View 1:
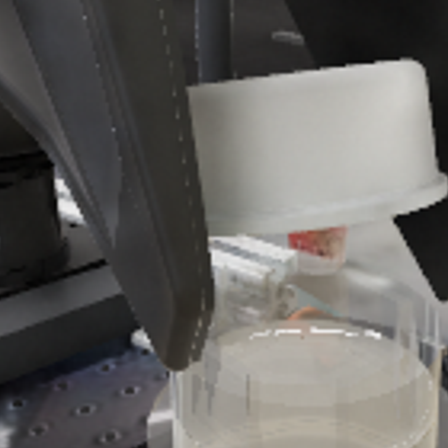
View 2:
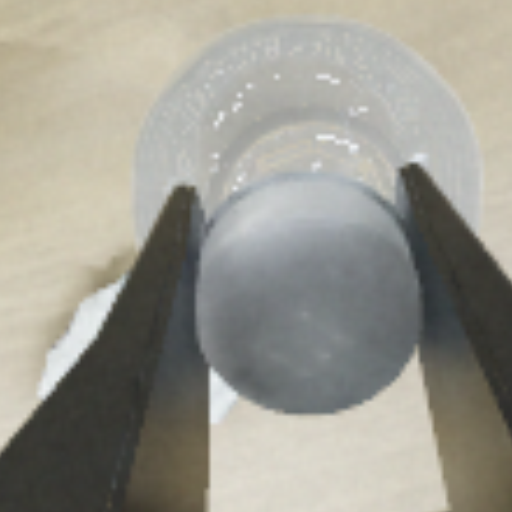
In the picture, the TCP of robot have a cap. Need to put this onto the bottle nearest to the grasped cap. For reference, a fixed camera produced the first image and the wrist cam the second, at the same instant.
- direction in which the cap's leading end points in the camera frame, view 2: [0.01, -0.34, 0.94]
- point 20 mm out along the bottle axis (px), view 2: (319,240)
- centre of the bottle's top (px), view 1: (303,319)
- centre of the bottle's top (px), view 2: (313,221)
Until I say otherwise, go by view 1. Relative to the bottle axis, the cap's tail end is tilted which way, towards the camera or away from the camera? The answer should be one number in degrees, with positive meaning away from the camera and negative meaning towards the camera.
15
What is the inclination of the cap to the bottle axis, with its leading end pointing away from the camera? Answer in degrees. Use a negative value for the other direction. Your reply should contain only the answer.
-15
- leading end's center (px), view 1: (294,205)
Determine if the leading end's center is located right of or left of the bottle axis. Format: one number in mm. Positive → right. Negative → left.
-0.8
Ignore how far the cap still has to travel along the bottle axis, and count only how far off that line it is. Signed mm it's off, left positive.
0.8 mm
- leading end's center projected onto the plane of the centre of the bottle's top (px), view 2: (303,265)
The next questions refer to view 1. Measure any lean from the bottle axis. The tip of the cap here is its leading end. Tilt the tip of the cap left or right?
Left
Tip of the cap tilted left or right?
Right
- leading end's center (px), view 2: (305,275)
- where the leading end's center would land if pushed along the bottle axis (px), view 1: (294,287)
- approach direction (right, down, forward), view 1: [0.04, 0.92, 0.38]
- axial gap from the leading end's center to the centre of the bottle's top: 8.9 mm
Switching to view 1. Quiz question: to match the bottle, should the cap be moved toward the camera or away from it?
Toward it
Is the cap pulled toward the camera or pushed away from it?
pushed
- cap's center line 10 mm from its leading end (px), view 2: (308,312)
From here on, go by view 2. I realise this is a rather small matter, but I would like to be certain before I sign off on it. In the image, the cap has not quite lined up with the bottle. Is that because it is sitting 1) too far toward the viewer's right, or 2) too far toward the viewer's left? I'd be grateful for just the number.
2
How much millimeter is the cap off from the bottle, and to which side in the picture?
1.3 mm to the left
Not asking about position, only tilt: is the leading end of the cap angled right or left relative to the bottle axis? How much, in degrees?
left, 1 degree
